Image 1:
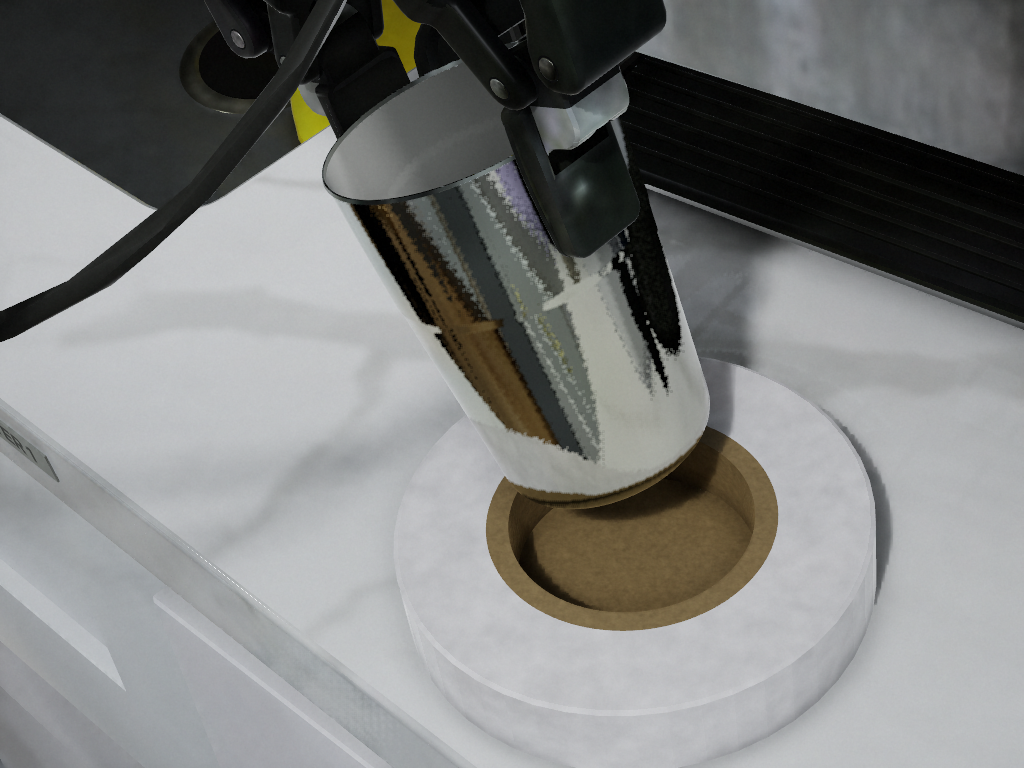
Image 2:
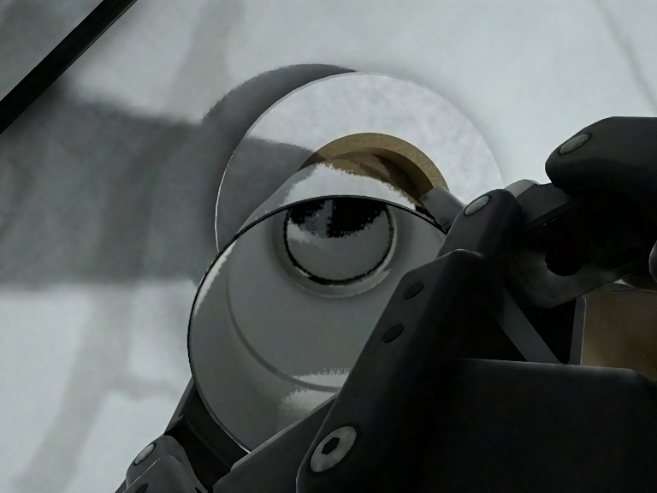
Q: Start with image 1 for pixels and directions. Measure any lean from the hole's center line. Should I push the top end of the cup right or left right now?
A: Right

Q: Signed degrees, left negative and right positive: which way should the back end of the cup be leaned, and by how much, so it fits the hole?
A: +15°

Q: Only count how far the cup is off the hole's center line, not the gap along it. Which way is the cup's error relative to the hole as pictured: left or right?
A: Left

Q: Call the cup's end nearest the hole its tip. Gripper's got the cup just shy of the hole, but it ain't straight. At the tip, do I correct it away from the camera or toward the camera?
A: Away

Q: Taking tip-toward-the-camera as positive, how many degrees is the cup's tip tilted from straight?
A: 12 degrees

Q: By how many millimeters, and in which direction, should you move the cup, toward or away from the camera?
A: 15.0 mm toward the camera

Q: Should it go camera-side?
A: Yes.
